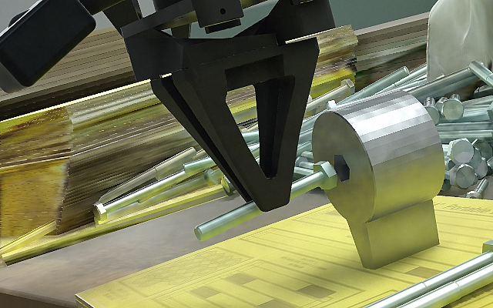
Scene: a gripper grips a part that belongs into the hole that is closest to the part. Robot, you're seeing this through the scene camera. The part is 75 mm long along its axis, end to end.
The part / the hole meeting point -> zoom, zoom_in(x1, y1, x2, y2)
zoom_in(220, 80, 410, 270)
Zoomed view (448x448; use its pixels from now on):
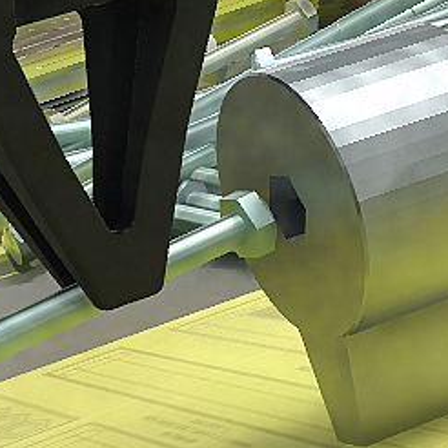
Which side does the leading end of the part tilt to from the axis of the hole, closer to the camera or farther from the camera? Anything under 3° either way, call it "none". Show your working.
If it were straight, the part would be seen about 64° from end-on
It's seen about 62° from end-on
Its tail end leans 64 - 62 = 2° closer to the camera, so its leading end points farther from the camera
=> none
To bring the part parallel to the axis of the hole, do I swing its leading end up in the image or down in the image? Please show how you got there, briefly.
Leading end at x=259, y=218
50 mm back along its center line: x=56, y=312
If it were straight, that would be at x=44, y=292
The difference has a component of 22.8 px down in the image
At about 5.03 px/mm, that's 22.8 / 5.03 = 4.5 mm
Its tail end leans asin(4.5 / 50) = 5° that way, so its leading end points up in the image
=> Down
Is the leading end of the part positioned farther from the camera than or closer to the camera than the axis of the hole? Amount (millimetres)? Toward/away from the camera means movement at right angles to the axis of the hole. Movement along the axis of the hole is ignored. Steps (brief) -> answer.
Leading end at x=259, y=218, hole at x=287, y=208
Gap along the axis ≈ 6.6 mm
Pushed straight in, it lands at x=286, y=209
Its miss has a component of 1.4 px farther from the camera
Scale that way ≈ 2.16 px/mm
Offset = 1.4 / 2.16 = 0.6 mm
=> Farther, 0.6 mm
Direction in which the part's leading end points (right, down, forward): [0.84, -0.36, 0.40]
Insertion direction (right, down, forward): [0.89, -0.29, 0.37]
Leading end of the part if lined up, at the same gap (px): x=260, y=217
